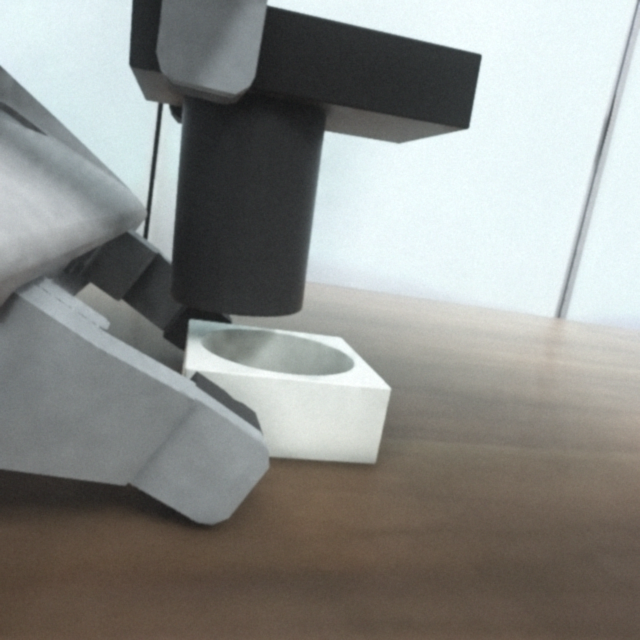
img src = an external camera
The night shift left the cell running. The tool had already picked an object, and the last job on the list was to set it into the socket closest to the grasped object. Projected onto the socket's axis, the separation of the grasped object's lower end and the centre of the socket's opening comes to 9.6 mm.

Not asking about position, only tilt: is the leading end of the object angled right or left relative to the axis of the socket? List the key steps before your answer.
Leading end at [237, 301]
50 mm back along its center line: [256, 110]
If it were straight, that would be at [265, 112]
The difference has a component of 9.2 px left
At about 3.97 px/mm, that's 9.2 / 3.97 = 2.3 mm
Its top leans asin(2.3 / 50) = 3° that way, so its leading end points right
=> Right
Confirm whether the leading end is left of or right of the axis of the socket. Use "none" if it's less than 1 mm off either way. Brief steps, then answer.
Leading end at [237, 301], socket at [278, 349]
Gap along the axis ≈ 9.6 mm
Pushed straight in, it lands at [231, 335]
Its miss has a component of 48.5 px left
Scale that way ≈ 3.71 px/mm
Offset = 48.5 / 3.71 = 13.1 mm
=> Left
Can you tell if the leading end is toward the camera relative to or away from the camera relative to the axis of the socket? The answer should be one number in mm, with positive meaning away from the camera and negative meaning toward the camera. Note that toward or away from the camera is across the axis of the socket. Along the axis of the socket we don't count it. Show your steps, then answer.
Leading end at [237, 301], socket at [278, 349]
Gap along the axis ≈ 9.6 mm
Pushed straight in, it lands at [231, 335]
Its miss has a component of 7.0 px away from the camera
Scale that way ≈ 0.9 px/mm
Offset = 7.0 / 0.9 = 7.8 mm
=> +7.8
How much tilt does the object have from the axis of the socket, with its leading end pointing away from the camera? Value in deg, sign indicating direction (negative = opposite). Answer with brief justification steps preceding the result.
If it were straight, the object would be seen about 80° from end-on
It's seen about 79° from end-on
Its top leans 80 - 79 = 1° toward the camera, so its leading end points away from the camera
=> +1
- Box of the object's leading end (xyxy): [169, 288, 302, 317]
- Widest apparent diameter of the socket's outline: 156 px
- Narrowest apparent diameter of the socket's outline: 39 px
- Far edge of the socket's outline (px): [278, 332]
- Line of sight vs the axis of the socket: 75°
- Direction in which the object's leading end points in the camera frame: [-0.13, 0.97, 0.20]
